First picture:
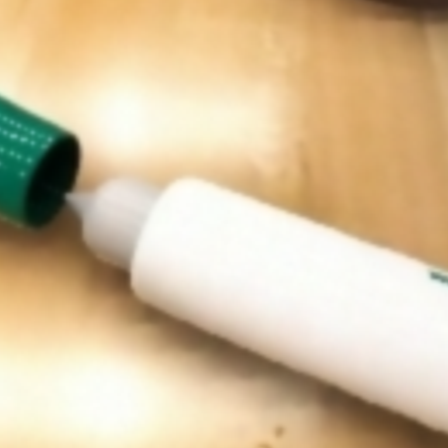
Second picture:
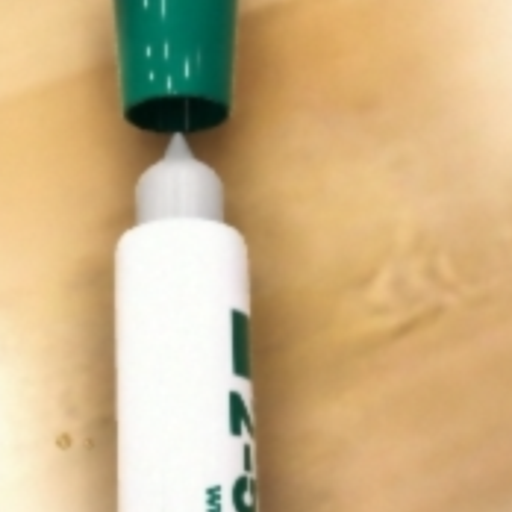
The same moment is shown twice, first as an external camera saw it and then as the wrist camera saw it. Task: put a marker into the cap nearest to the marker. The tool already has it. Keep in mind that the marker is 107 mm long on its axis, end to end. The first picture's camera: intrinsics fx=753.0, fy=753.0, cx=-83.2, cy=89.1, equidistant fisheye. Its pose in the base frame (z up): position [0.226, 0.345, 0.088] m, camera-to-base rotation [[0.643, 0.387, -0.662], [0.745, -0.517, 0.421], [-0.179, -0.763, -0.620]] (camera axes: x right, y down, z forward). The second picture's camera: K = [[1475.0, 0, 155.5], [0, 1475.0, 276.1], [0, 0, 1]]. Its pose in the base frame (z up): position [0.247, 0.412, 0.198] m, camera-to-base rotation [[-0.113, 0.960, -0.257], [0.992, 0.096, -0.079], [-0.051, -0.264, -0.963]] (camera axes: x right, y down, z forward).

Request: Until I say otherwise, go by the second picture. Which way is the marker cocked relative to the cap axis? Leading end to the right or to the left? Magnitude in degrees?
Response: 1 degree left
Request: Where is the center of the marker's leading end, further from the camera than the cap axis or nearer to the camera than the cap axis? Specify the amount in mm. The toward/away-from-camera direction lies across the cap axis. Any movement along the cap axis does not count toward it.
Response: 2 mm further
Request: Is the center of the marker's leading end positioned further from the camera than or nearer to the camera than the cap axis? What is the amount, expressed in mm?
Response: 2 mm further
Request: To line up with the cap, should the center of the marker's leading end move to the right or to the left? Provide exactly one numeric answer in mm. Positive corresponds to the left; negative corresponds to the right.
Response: 0
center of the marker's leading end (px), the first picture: (66, 196)
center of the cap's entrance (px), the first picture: (53, 182)
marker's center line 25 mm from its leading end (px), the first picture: (225, 263)
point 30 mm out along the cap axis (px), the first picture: (245, 270)
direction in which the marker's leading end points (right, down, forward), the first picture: [-0.73, -0.28, 0.62]
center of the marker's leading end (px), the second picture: (177, 134)
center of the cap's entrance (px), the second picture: (177, 114)
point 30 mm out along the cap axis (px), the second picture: (180, 329)
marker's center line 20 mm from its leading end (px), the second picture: (181, 272)
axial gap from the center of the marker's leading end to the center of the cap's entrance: 2 mm
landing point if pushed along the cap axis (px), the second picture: (177, 119)
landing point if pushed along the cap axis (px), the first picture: (53, 191)
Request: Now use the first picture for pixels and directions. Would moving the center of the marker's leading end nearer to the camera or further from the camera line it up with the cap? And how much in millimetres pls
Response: 1 mm nearer
